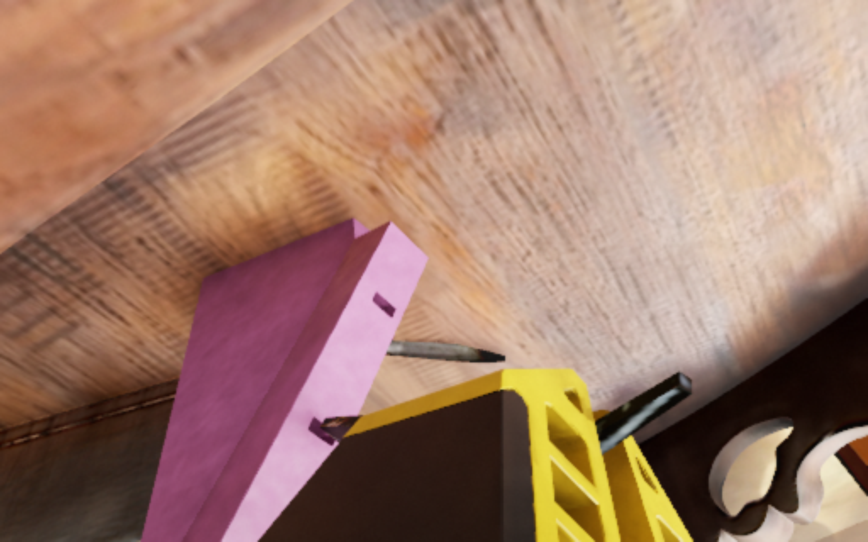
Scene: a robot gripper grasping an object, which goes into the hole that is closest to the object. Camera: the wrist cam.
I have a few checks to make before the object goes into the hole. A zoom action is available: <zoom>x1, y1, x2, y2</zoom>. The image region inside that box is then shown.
<zoom>260, 370, 430, 540</zoom>
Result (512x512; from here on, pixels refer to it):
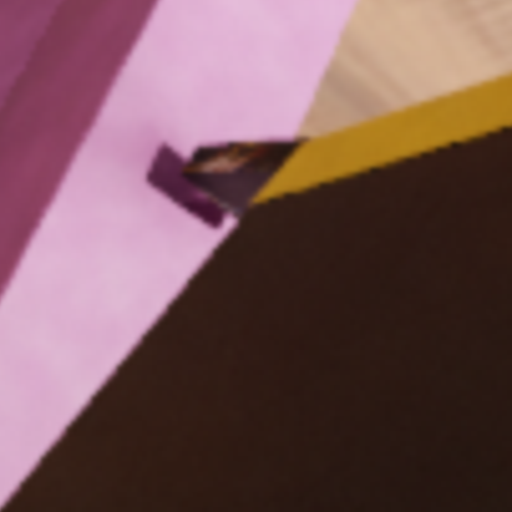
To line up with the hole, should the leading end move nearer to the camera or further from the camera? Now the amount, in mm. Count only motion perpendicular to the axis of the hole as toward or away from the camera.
Nearer, 0.6 mm
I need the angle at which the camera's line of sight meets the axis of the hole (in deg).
33.5 deg
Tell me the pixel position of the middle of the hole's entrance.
[190, 187]
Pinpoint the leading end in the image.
[217, 182]
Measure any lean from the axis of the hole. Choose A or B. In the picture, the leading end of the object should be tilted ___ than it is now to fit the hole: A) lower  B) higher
A
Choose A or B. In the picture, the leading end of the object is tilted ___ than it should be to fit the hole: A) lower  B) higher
B
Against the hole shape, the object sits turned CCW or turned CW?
CW
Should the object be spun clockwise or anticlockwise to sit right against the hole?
anticlockwise
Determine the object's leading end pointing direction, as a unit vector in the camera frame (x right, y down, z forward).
[-0.53, 0.18, 0.83]
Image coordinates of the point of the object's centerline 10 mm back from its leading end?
[253, 186]
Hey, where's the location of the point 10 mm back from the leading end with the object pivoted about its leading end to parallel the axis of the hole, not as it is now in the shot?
[270, 175]
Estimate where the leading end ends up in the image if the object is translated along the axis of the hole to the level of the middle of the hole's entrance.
[194, 185]
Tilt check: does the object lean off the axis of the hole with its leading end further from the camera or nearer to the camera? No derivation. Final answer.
Further
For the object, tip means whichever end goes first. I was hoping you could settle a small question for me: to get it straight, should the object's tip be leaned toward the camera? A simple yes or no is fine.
Yes
